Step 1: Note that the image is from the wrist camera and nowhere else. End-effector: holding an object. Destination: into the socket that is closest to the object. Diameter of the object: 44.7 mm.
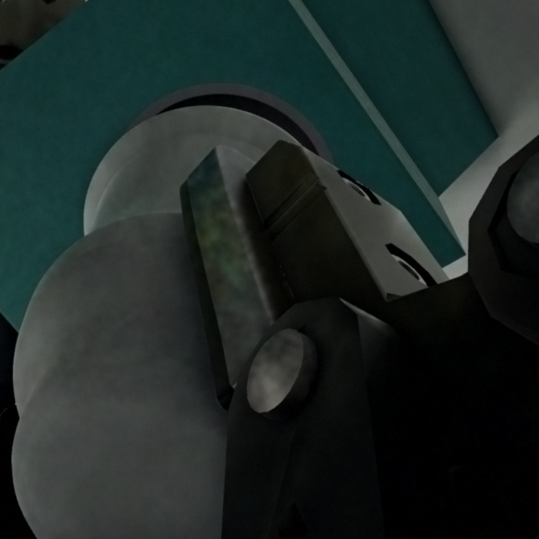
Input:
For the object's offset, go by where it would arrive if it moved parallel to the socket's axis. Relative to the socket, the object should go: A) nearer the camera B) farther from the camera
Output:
B
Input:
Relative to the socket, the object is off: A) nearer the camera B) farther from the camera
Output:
A
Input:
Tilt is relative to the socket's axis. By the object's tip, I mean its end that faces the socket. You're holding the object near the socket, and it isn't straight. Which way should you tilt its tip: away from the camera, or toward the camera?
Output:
toward
